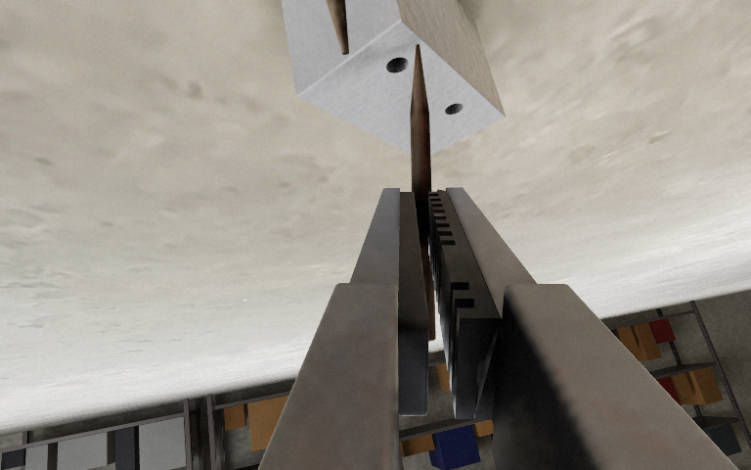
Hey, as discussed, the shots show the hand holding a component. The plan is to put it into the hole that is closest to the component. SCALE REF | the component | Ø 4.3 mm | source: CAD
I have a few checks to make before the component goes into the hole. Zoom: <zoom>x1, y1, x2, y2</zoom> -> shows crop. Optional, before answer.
<zoom>330, 0, 560, 230</zoom>
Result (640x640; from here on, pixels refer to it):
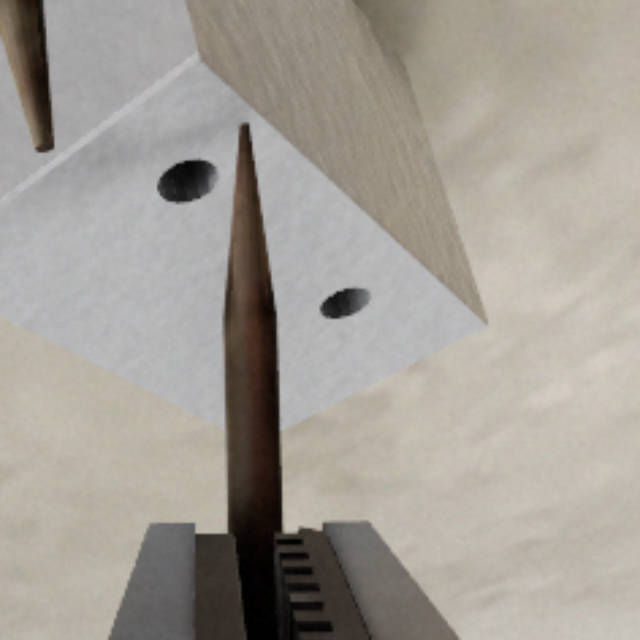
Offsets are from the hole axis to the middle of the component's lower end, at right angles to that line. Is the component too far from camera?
No
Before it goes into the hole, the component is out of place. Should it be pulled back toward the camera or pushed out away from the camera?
Pushed out
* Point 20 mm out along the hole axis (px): (238, 385)
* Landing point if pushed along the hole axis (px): (243, 121)
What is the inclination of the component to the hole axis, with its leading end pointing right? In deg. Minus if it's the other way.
13
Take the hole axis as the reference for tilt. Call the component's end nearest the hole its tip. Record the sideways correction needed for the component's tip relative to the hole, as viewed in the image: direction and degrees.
Left, 13°
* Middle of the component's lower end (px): (244, 125)
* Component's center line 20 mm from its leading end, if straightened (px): (302, 337)
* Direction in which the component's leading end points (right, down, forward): [-0.02, -1.00, 0.08]
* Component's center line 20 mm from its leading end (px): (251, 368)
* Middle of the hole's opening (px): (188, 181)
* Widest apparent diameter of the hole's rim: 63 px
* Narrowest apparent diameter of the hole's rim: 40 px
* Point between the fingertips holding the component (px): (258, 603)
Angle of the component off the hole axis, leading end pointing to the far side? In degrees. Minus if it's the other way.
-11
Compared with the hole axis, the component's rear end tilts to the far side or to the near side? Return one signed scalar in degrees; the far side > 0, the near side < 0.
11
